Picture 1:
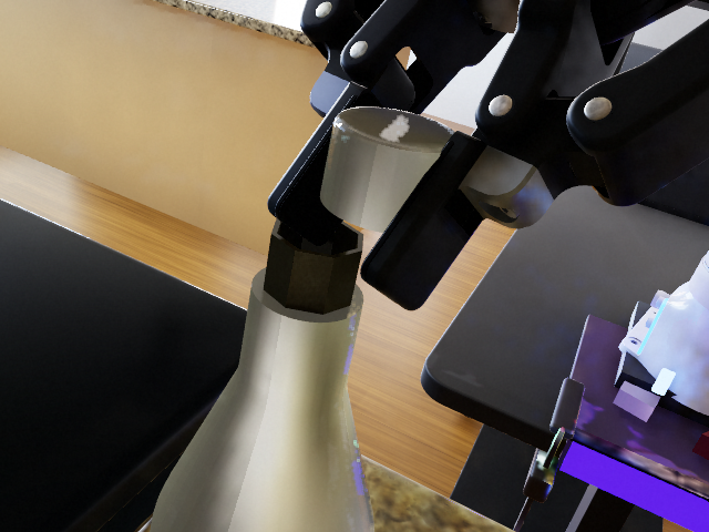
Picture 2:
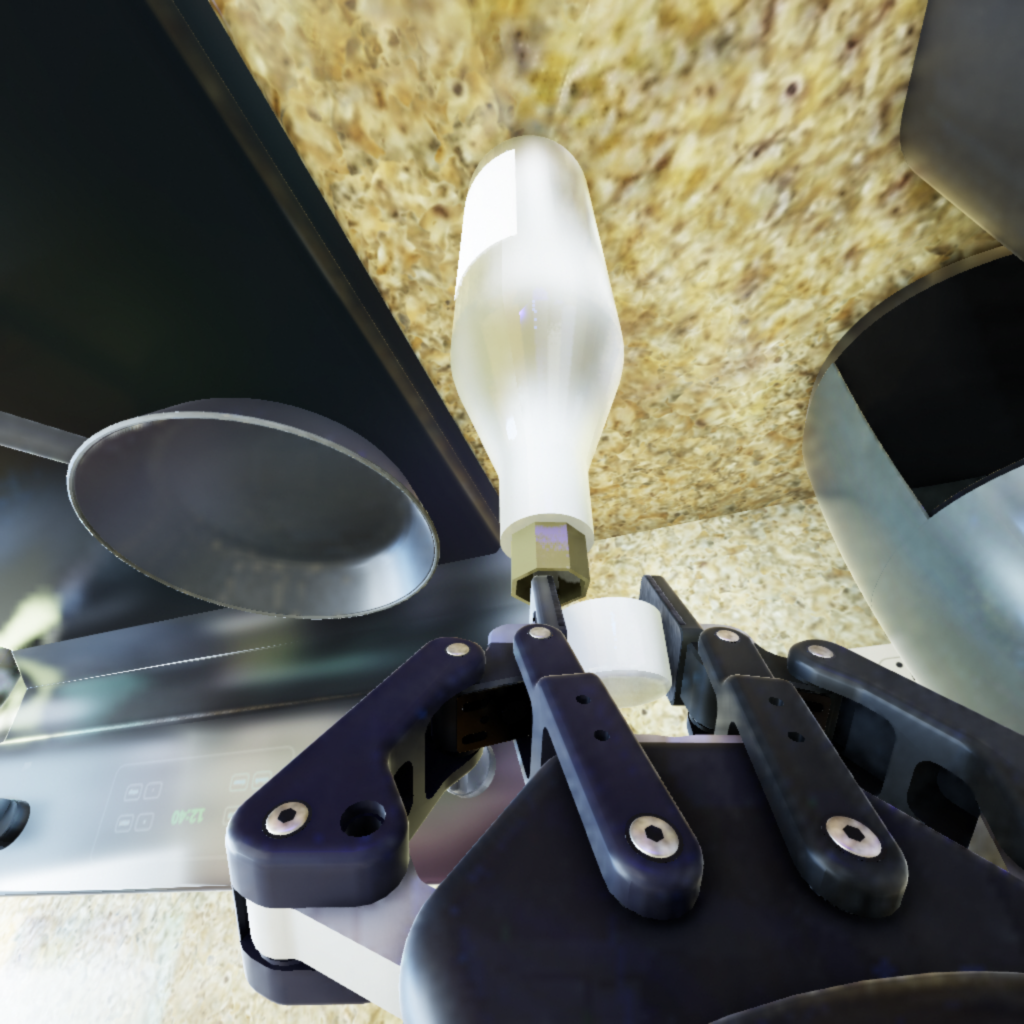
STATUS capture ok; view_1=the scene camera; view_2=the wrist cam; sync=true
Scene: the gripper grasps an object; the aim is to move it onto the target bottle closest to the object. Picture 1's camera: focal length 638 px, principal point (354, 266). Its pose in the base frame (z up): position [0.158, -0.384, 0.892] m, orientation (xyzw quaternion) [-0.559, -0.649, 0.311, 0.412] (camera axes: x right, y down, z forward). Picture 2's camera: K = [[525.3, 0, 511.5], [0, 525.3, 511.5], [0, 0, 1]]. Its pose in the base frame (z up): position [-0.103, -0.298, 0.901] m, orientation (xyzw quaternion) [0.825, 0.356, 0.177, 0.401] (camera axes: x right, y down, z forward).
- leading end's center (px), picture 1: (383, 205)
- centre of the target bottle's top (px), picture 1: (318, 233)
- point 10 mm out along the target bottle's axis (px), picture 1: (325, 198)
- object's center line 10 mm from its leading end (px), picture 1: (391, 166)
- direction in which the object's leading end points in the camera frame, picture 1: [-0.18, 0.86, 0.48]
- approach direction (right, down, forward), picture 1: [-0.19, 0.86, 0.47]
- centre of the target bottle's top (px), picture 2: (549, 588)
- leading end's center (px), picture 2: (605, 622)
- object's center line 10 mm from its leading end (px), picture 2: (609, 656)
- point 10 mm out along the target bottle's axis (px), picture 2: (551, 618)
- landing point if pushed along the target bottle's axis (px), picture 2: (600, 580)
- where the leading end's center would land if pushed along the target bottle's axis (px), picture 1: (371, 255)
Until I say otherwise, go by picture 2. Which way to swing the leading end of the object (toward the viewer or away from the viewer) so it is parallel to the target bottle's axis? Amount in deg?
away, 0.7°
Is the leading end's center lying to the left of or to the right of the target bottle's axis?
right
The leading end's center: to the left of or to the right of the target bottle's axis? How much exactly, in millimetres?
right, 15.4 mm
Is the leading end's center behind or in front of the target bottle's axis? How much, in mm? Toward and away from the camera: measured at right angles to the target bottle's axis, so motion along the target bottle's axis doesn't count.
in front, 2.5 mm
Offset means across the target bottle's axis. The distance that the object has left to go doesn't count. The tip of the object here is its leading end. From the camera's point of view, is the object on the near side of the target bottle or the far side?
The near side.
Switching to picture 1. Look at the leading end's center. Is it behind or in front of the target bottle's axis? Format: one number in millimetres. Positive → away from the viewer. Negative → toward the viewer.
-6.2
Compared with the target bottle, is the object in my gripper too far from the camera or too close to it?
It's too close to the camera.
